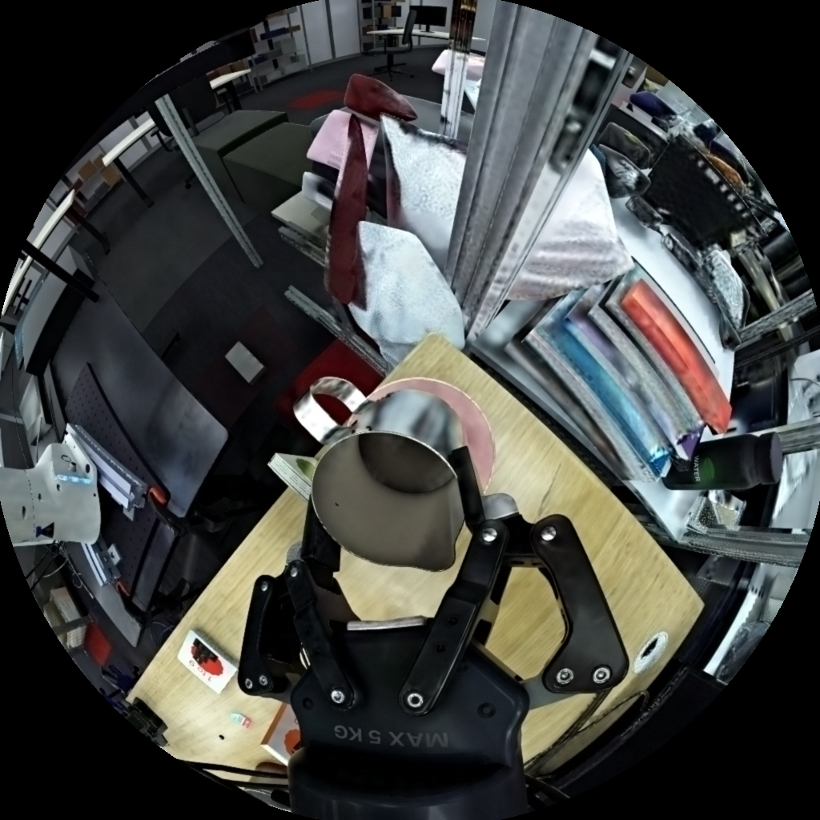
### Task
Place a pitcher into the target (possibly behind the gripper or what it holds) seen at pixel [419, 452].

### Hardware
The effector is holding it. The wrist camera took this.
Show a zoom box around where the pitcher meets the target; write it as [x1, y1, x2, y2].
[220, 360, 490, 630]
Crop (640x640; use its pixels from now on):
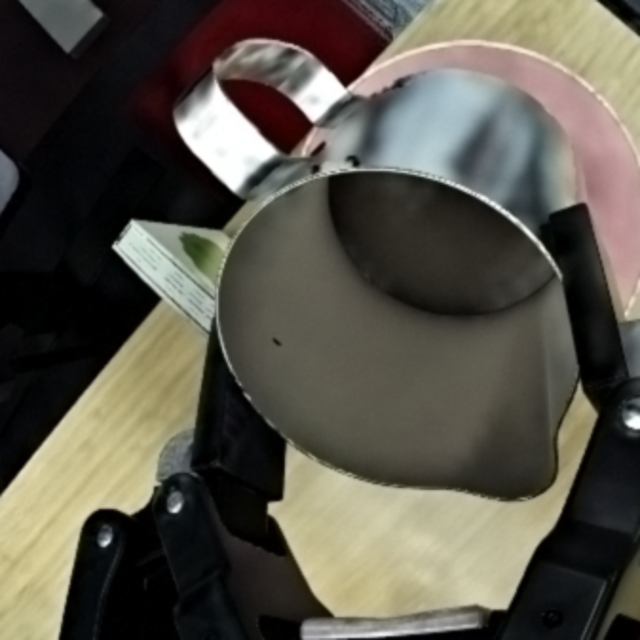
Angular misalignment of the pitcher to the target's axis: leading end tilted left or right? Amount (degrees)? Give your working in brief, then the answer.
Leading end at (452, 200)
50 mm back along its center line: (422, 272)
If it were straight, that would be at (458, 182)
The difference has a component of 36.4 px left
At about 4.53 px/mm, that's 36.4 / 4.53 = 8.0 mm
Its rear end leans asin(8.0 / 50) = 9° that way, so its leading end points right
So: 9 degrees right
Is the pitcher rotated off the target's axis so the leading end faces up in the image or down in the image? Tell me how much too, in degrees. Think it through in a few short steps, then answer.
Leading end at (452, 200)
50 mm back along its center line: (422, 272)
If it were straight, that would be at (458, 182)
The difference has a component of 89.2 px down in the image
At about 4.51 px/mm, that's 89.2 / 4.51 = 19.8 mm
Its rear end leans asin(19.8 / 50) = 23° that way, so its leading end points up in the image
So: 23 degrees up
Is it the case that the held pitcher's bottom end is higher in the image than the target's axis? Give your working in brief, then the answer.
Leading end at (452, 200), target at (472, 219)
Gap along the axis ≈ 29.8 mm
Pushed straight in, it lands at (450, 207)
Its miss has a component of 12.0 px up in the image
Scale that way ≈ 2.98 px/mm
Offset = 12.0 / 2.98 = 4.0 mm
So: Yes
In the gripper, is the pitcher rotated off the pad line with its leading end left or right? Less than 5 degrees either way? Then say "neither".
neither
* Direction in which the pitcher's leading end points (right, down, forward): [0.14, -0.21, 0.97]
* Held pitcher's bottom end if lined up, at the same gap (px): (478, 214)
